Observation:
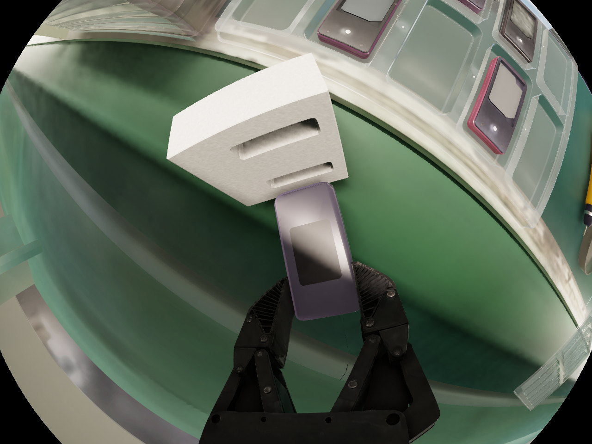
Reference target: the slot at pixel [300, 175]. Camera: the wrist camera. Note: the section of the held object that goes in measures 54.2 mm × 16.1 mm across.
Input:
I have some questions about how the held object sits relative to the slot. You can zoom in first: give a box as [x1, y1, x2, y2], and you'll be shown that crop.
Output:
[170, 130, 440, 400]
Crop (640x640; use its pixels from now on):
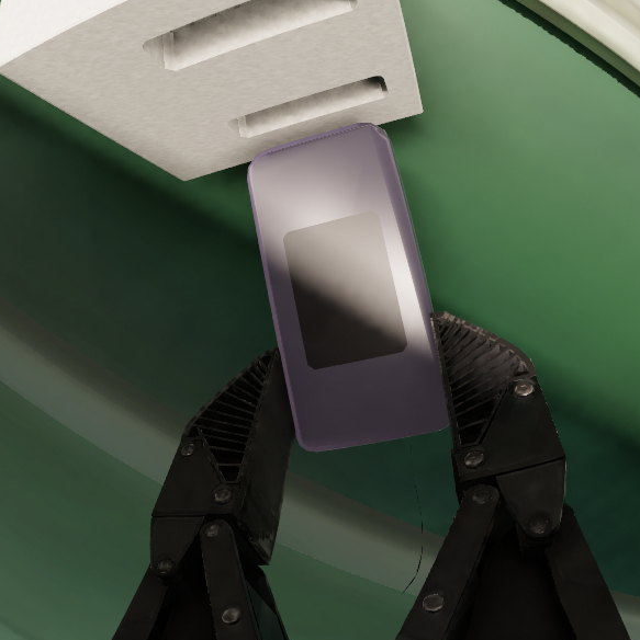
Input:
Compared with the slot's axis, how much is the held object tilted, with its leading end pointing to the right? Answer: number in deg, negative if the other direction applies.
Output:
-1
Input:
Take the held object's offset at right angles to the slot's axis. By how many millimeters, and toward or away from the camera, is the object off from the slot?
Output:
20.2 mm away from the camera.
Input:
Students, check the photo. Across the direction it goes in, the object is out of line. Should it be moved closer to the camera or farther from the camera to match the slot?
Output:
Closer
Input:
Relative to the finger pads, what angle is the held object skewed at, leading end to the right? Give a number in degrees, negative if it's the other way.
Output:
0
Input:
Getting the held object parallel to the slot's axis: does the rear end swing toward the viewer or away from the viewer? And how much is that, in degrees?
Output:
3° toward
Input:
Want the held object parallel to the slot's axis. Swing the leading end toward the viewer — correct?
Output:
no
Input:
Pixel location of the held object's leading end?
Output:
(315, 140)
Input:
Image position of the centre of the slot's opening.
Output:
(308, 108)
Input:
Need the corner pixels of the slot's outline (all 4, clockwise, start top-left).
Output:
(224, 122), (382, 73), (389, 96), (243, 139)
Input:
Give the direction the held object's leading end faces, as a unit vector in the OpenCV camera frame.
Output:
[-0.19, -0.95, 0.24]
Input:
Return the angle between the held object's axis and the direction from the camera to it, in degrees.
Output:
69
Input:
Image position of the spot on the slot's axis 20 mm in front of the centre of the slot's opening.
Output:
(319, 161)
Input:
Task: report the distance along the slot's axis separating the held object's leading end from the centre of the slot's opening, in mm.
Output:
3.5
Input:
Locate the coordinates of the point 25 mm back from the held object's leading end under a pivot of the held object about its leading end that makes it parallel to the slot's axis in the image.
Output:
(328, 203)
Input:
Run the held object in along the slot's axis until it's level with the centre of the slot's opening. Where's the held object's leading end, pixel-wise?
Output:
(313, 132)
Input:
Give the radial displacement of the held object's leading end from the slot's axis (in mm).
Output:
20.2
